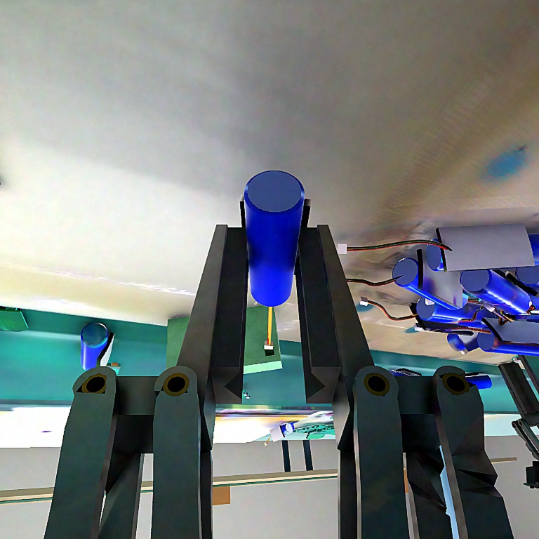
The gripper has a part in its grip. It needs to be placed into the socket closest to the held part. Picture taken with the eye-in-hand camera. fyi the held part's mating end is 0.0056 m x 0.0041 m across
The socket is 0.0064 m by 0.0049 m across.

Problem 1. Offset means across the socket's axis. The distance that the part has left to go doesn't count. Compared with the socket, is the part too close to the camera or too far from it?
Too close

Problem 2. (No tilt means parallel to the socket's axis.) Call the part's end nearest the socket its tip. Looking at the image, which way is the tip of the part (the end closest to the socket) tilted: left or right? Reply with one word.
left

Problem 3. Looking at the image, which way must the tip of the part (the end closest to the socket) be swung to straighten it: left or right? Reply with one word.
right

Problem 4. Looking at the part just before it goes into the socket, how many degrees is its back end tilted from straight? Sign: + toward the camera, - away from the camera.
+3°
